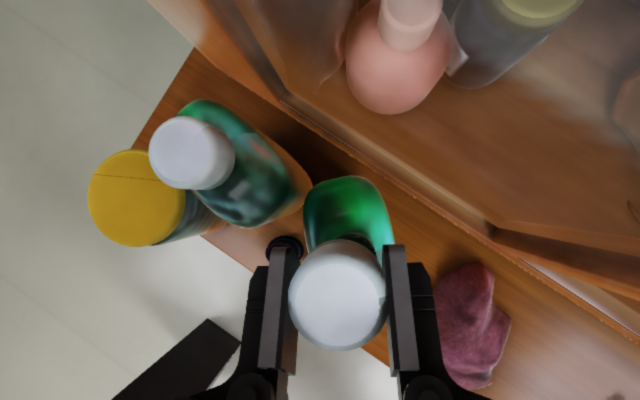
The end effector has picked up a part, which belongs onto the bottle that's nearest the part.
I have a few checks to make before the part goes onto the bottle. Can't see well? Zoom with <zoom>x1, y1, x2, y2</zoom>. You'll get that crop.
<zoom>260, 230, 400, 370</zoom>
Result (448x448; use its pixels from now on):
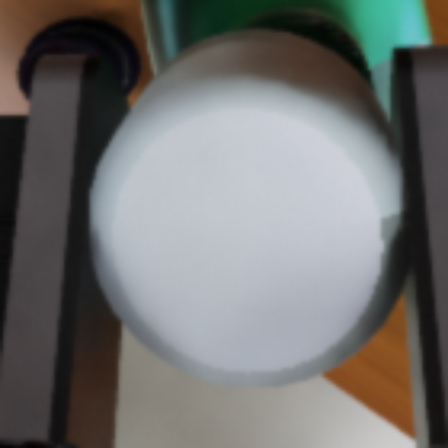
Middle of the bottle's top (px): [292, 115]
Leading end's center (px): [258, 164]
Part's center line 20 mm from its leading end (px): [248, 226]
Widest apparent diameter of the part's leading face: 276 px
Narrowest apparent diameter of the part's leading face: 265 px
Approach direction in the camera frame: [0.09, -0.01, 1.00]
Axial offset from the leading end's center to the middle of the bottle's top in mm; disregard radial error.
Hard to tell when looking along the axis: probably 5 to 21 mm. A look from the side would settle it.
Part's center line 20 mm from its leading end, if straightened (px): [253, 213]
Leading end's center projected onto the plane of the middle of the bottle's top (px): [262, 133]
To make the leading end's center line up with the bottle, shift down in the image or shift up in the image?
Up
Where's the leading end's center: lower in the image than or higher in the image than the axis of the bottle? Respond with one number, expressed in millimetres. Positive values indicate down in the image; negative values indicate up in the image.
2
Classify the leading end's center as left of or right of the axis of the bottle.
Left
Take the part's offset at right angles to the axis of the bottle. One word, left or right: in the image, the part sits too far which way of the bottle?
left
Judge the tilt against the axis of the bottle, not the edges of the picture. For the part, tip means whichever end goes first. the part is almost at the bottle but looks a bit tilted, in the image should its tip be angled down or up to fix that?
its tip should be angled down.
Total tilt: 4°
